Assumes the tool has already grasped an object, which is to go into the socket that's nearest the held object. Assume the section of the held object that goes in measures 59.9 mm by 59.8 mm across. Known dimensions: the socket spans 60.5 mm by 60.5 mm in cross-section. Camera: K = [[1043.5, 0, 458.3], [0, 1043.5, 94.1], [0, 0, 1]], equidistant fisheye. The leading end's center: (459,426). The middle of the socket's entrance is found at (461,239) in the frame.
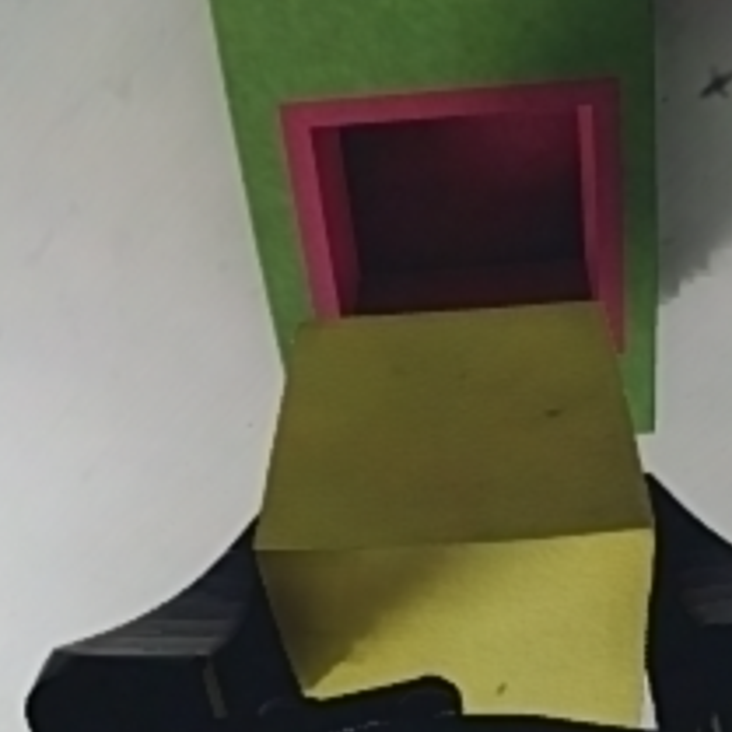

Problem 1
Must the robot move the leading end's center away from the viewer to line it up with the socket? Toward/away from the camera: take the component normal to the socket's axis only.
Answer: no

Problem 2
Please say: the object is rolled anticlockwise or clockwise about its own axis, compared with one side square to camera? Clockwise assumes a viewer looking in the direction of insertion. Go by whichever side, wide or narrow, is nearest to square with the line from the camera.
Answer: anticlockwise

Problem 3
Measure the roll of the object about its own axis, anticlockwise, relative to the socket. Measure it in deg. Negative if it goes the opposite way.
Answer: -1
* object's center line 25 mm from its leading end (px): (462,512)
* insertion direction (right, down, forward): [0.01, -0.39, 0.92]
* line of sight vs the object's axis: 41°
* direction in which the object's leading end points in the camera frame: [-0.02, -0.39, 0.92]
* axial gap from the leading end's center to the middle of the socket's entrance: 35 mm
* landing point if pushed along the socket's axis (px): (460,328)
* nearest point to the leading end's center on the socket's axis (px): (460,331)
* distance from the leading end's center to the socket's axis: 24 mm
